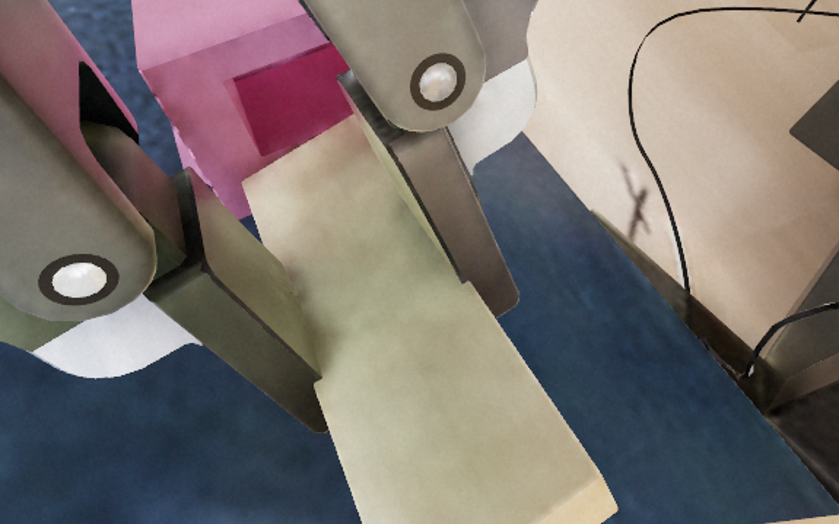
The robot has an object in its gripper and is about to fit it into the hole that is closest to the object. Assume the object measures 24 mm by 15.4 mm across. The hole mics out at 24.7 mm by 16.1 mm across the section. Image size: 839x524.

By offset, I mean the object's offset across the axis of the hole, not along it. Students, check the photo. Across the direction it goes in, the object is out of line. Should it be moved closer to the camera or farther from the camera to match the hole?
Closer

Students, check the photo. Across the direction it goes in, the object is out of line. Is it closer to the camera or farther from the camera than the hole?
Farther

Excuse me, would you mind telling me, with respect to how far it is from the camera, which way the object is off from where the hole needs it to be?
Too far from the camera

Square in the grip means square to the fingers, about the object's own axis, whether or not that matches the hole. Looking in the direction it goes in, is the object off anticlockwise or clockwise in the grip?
anticlockwise

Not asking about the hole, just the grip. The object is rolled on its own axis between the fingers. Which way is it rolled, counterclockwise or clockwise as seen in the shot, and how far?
Counterclockwise, 2°

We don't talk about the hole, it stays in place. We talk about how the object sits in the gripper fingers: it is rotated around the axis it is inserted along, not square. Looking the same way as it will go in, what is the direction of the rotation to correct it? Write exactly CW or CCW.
CW

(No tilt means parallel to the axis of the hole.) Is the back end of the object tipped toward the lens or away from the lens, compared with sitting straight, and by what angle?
Away from the lens, 3°

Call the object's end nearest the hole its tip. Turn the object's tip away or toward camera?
away

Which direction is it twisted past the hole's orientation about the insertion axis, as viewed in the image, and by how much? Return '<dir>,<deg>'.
counterclockwise,10

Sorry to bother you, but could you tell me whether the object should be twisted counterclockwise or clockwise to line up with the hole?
Clockwise
